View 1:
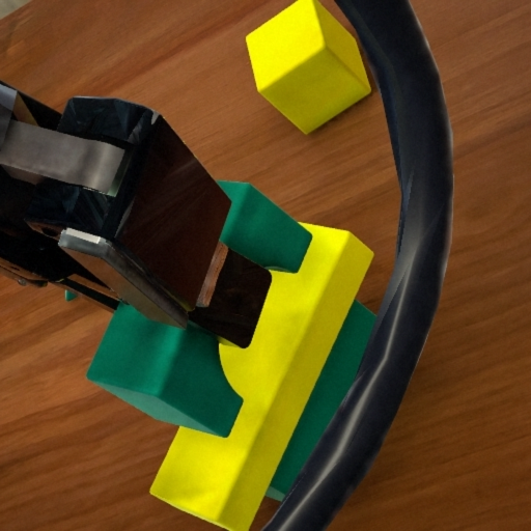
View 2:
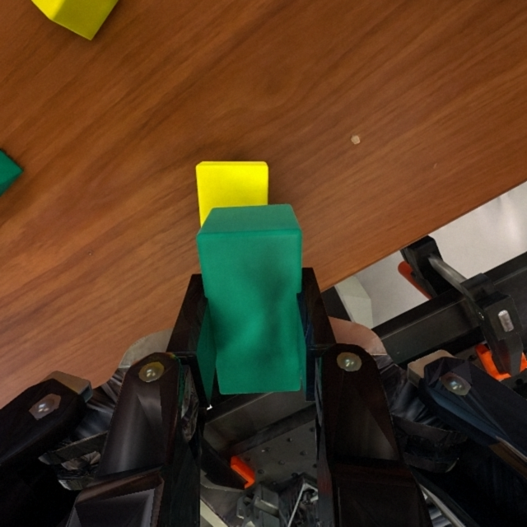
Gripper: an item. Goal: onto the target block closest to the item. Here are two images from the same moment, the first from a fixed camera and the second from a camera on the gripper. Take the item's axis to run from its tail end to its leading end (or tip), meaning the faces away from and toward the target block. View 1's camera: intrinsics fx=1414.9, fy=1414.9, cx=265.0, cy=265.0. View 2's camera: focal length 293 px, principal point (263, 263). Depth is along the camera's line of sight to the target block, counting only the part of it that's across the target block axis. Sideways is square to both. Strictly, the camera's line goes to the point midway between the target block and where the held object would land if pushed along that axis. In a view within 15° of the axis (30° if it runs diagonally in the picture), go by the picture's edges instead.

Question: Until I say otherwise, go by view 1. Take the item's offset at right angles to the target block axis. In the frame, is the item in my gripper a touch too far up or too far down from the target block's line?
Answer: up
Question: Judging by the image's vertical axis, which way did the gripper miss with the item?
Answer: Up
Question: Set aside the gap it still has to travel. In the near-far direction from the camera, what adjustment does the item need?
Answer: Move it farther from the camera.
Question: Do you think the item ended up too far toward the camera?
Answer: Yes
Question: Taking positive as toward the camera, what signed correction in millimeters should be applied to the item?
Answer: -8.5 mm
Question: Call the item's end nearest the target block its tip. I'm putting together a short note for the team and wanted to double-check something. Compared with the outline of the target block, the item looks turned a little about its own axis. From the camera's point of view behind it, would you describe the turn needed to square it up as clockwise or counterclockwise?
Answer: Clockwise
